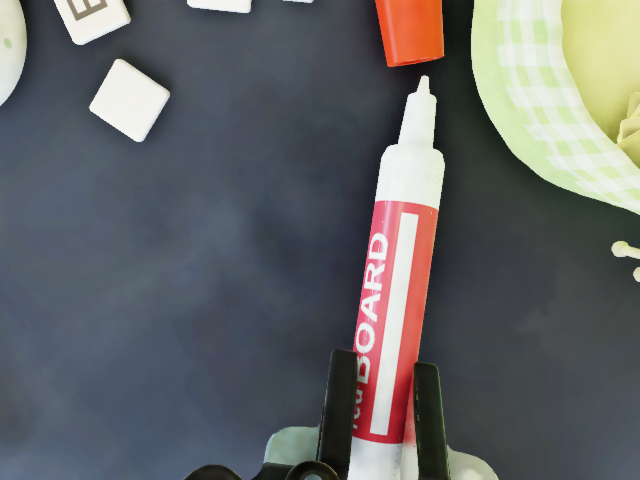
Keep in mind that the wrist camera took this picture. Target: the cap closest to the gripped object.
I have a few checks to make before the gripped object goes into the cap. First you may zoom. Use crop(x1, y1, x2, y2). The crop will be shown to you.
crop(360, 40, 520, 200)
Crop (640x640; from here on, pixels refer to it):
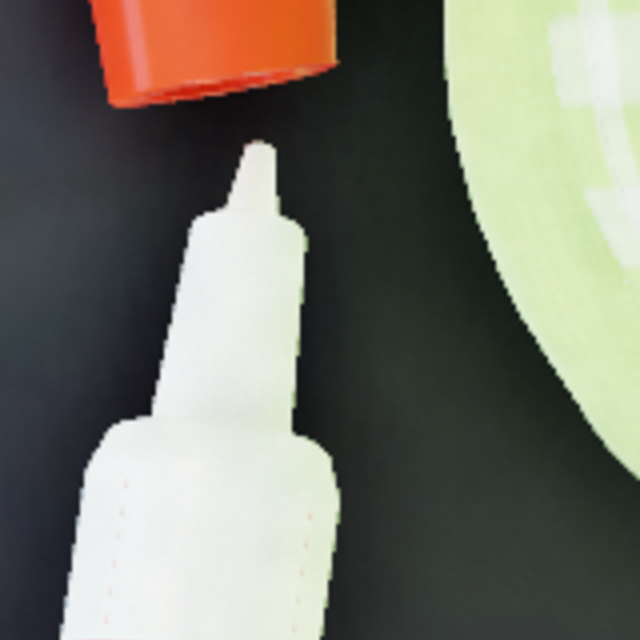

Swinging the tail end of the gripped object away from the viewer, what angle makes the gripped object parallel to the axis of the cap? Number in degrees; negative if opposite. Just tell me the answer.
19

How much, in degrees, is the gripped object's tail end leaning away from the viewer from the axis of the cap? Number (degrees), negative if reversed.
-19

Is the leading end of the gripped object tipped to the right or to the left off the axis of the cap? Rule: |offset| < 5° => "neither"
right

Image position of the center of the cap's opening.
(222, 85)

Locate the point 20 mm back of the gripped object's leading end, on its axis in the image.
(221, 417)

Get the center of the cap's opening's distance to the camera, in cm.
17.2 cm

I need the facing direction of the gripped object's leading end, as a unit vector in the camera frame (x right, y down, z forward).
[0.15, -0.99, 0.07]

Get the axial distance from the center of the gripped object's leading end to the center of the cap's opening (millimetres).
4.6

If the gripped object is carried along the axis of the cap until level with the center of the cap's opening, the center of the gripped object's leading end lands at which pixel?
(253, 80)

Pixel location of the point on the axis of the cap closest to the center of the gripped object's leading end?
(230, 151)

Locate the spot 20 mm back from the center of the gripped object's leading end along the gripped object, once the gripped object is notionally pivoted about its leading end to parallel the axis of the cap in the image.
(293, 424)
